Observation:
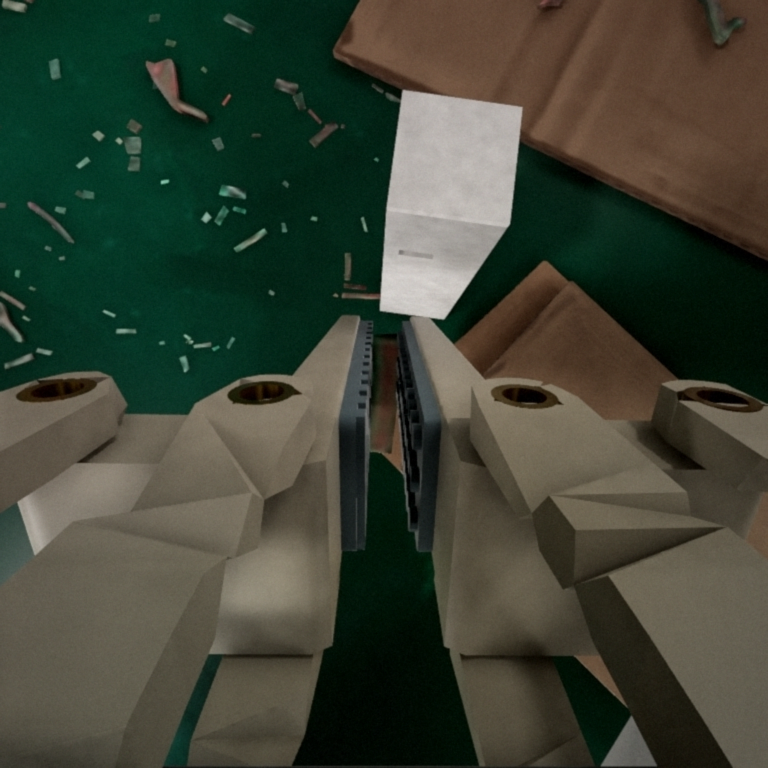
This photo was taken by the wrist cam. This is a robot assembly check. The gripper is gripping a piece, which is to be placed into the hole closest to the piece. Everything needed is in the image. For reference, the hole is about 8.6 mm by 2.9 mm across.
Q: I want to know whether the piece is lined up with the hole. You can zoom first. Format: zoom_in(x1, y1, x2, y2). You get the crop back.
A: zoom_in(220, 210, 530, 520)
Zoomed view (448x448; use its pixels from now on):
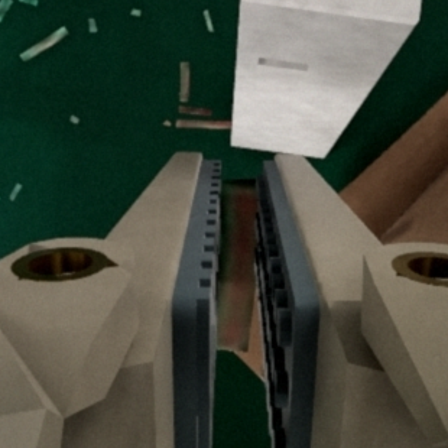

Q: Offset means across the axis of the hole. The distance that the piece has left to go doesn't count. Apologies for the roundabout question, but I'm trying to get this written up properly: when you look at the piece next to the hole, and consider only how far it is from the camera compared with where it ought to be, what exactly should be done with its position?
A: Move it closer to the camera

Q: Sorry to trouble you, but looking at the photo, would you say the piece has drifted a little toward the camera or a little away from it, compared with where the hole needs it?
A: away

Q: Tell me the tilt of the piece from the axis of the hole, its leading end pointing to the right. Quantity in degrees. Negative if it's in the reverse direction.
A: -1

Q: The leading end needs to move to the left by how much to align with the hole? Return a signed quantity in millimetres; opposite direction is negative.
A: -3.8

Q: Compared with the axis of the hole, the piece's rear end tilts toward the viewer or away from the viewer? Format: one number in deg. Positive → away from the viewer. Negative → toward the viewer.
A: 0

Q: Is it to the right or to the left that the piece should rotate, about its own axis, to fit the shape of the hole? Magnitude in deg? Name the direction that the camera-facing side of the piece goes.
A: right, 3°
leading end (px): (246, 176)
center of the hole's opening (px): (283, 64)
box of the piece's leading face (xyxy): [223, 172, 269, 180]
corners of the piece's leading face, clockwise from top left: (223, 172), (269, 177), (269, 180), (224, 175)
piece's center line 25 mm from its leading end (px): (229, 322)
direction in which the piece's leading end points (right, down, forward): [0.11, -0.99, 0.10]
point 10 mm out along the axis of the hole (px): (276, 122)
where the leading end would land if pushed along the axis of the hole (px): (260, 69)
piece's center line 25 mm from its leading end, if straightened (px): (227, 322)
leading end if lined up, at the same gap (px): (269, 175)
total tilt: 1°
